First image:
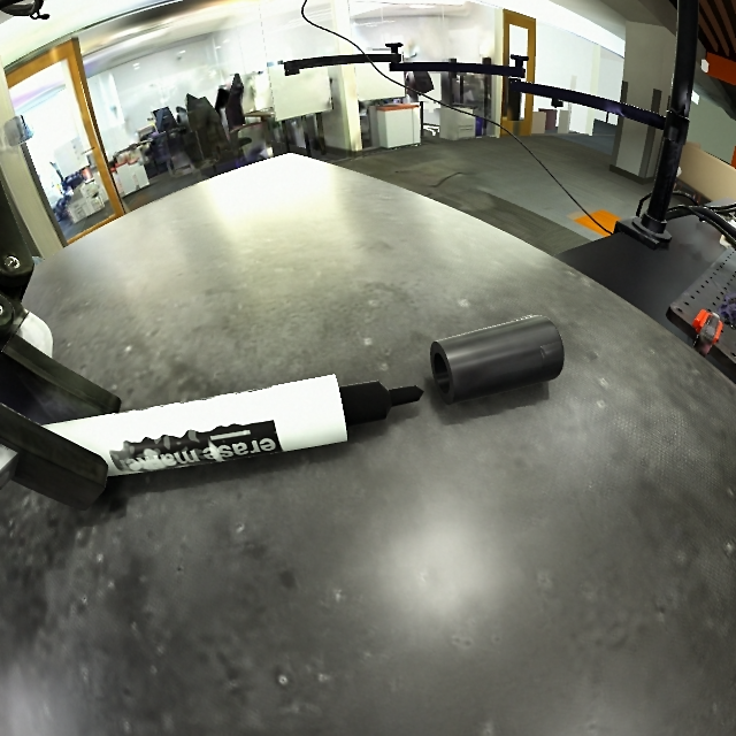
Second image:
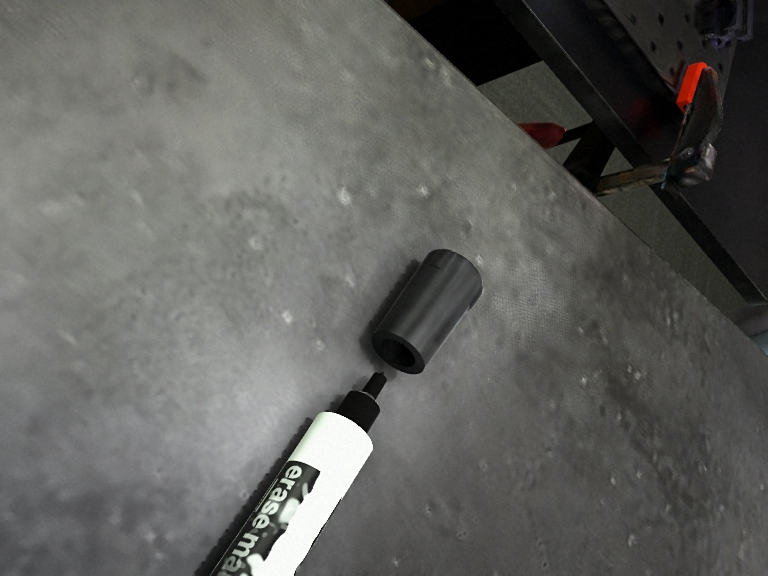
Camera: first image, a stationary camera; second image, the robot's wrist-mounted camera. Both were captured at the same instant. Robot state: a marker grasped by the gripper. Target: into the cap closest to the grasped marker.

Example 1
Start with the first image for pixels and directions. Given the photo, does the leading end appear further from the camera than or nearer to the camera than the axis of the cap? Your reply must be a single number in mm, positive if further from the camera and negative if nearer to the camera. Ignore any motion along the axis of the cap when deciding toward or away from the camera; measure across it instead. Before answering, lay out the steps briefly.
The first image: leading end at (424, 391), cap at (441, 373)
The second image: leading end at (383, 371), cap at (397, 353)
Let g be the gap along the axis, d the offset away from the first image's camera, and s the offset downward in the first image
s ≈ 3.3 mm
In the first image it looks 5.2 mm out along the axis: 0.96 g + 0.29 d - 0.01 s = 5.2
In the second image it looks -0.1 mm across the axis (right is positive): -0.94 d + 0.34 s = -0.1
Solving: g = 5.1 mm, d = 1.3 mm
Answer: 1.3

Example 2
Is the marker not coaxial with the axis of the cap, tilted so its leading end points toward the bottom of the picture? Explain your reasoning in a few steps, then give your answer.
Leading end at (424, 391)
50 mm back along its center line: (222, 428)
If it were straight, that would be at (227, 436)
The difference has a component of 9.3 px toward the top of the picture
At about 4.11 px/mm, that's 9.3 / 4.11 = 2.3 mm
Its tail end leans asin(2.3 / 50) = 3° that way, so its leading end points toward the bottom of the picture
Answer: Yes

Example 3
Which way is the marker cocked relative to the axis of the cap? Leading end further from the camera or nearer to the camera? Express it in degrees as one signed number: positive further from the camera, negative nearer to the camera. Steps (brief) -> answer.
If it were straight, the marker would be seen about 77° from end-on
It's seen about 73° from end-on
Its tail end leans 77 - 73 = 4° nearer to the camera, so its leading end points further from the camera
Answer: 4
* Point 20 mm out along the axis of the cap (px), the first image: (362, 392)
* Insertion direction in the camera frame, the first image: [0.97, -0.22, 0.10]
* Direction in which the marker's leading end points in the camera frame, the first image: [0.97, -0.17, 0.15]
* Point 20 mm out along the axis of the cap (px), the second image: (356, 410)
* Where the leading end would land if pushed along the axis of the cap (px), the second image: (393, 358)
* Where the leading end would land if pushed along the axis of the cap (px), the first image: (443, 386)

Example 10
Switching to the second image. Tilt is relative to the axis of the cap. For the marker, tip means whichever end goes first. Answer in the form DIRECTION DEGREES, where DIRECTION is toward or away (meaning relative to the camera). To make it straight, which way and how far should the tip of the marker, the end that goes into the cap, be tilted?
toward 4

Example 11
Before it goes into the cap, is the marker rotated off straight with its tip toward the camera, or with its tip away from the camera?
It's rotated with its tip away from the camera.
